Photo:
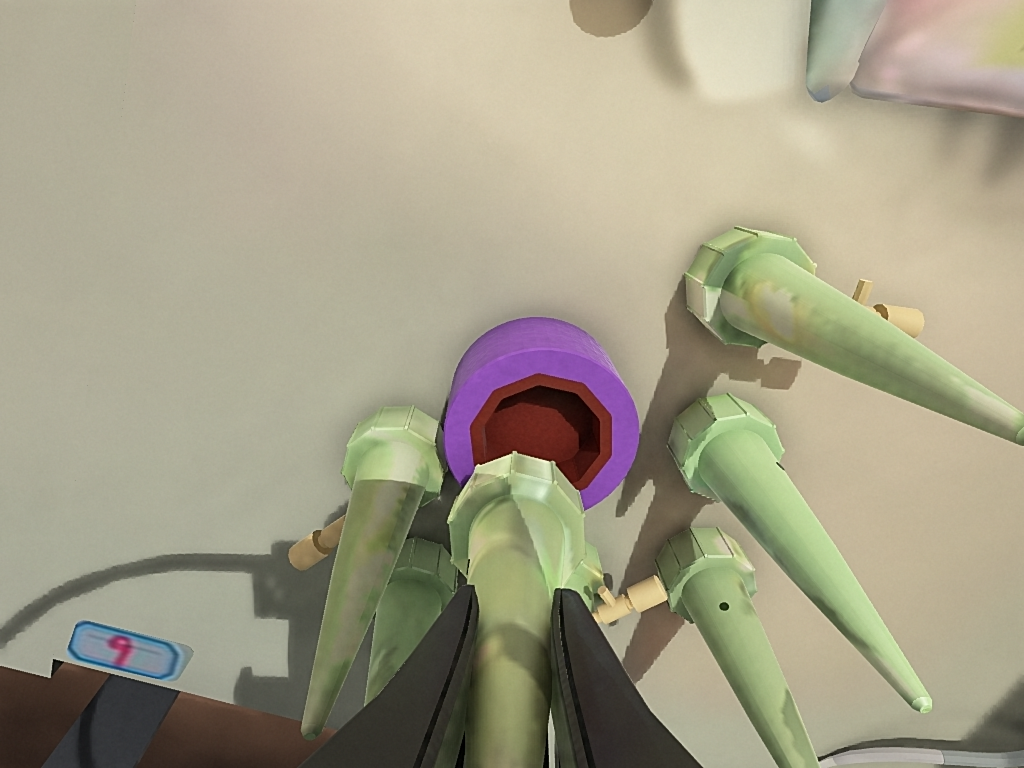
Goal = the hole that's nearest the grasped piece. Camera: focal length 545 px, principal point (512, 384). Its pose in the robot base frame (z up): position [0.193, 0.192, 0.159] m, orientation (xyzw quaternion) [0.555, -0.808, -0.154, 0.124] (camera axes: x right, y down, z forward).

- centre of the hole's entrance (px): (541, 441)
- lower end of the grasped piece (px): (518, 512)
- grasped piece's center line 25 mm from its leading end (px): (516, 560)
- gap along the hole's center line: 1.66 cm
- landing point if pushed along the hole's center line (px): (516, 476)
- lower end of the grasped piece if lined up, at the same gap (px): (547, 474)
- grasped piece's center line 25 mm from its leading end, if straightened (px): (523, 585)
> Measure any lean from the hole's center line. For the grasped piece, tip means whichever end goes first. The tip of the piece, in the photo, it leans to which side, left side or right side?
right
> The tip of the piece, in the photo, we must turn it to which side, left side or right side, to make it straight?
left
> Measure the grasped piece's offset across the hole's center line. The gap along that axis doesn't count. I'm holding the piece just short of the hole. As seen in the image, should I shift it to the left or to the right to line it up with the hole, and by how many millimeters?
To the right, 8.1 mm
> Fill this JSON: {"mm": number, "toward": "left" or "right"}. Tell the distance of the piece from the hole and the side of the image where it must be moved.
{"mm": 8.1, "toward": "right"}
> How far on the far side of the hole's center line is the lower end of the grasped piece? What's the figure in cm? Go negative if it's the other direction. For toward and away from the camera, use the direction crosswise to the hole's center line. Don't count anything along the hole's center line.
1.03
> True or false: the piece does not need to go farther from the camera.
True
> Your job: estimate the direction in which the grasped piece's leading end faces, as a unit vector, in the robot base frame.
[-0.24, 0.03, -0.97]
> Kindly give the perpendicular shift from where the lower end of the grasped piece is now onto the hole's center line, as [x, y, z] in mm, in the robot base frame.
[7.9, -10.4, 0.0]
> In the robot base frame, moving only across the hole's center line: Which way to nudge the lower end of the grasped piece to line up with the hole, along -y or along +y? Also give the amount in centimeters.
1.04 cm -y
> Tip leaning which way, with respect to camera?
Away from the camera.
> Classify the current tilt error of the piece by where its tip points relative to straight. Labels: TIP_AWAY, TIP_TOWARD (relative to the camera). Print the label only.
TIP_AWAY
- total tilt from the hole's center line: 14 degrees
